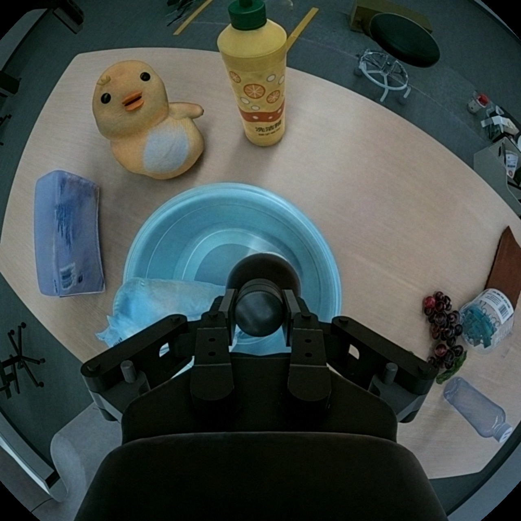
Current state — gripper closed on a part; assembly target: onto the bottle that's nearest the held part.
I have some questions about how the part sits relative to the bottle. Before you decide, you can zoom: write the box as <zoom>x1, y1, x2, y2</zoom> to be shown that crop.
<zoom>210, 230, 310, 330</zoom>
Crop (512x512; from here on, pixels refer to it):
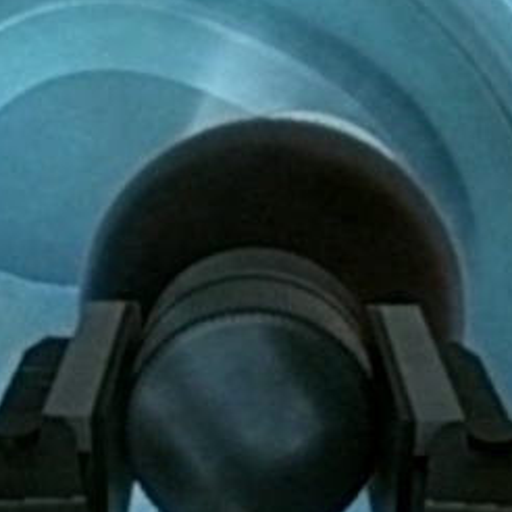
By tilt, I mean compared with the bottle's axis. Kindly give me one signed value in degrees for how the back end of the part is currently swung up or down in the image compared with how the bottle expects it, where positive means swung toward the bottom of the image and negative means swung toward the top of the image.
+5°
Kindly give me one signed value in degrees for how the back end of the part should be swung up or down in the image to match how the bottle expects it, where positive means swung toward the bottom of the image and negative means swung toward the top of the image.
-5°
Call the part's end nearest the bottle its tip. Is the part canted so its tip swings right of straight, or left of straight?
Left
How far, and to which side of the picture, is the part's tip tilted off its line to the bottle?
5° to the left
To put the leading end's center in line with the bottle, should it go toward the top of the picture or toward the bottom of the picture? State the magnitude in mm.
up, 0.1 mm
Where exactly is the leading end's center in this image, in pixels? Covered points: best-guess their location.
x=252, y=386
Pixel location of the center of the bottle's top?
x=255, y=365
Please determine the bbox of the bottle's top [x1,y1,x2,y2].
[139, 250, 372, 476]
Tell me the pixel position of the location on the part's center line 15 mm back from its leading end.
x=252, y=428
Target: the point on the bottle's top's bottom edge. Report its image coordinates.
x=255, y=478
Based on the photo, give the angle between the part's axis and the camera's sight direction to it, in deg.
19 degrees
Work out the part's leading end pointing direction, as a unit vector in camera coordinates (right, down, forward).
[0.00, -0.14, 0.99]
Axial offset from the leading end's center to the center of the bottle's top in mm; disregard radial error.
Can't tell exactly from nearly end-on: probably 0 to 17 mm. A look from the side would help.
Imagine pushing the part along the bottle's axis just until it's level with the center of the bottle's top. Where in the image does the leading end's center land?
x=258, y=366
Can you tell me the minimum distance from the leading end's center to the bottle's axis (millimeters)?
0.5 mm
